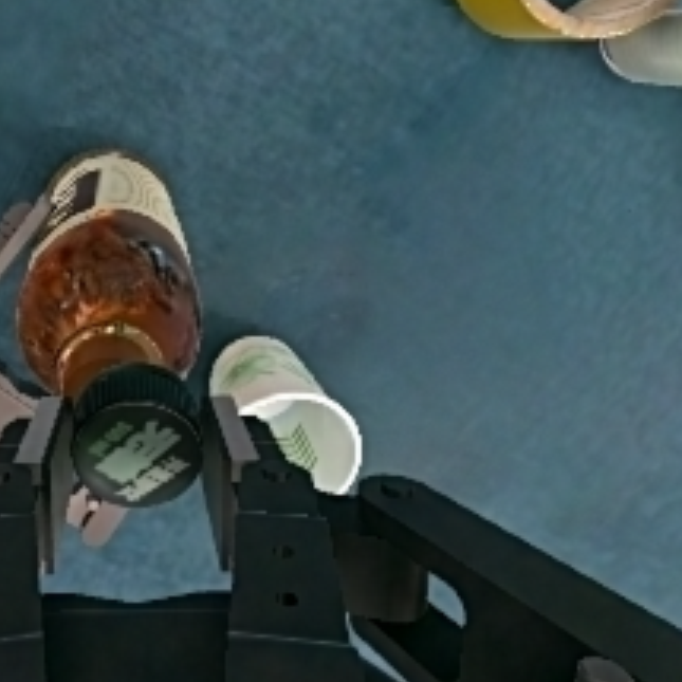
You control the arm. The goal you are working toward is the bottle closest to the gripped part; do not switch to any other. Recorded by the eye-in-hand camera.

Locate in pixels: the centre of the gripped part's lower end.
(136, 416)

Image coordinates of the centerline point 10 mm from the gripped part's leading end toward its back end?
(136, 440)

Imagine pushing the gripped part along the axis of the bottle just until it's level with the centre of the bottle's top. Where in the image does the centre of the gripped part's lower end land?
(136, 384)

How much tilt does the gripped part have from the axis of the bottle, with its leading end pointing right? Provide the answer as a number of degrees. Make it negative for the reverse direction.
0.2

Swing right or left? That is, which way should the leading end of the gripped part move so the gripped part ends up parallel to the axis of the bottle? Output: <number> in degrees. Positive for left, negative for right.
0.2

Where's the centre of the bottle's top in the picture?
(108, 400)

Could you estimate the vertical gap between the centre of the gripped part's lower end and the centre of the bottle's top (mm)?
16

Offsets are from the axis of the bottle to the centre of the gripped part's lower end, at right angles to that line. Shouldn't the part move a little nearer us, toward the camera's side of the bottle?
No

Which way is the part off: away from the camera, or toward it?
toward

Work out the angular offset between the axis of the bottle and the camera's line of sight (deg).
30.6

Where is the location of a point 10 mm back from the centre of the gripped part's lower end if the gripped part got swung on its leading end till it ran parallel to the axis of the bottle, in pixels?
(136, 439)
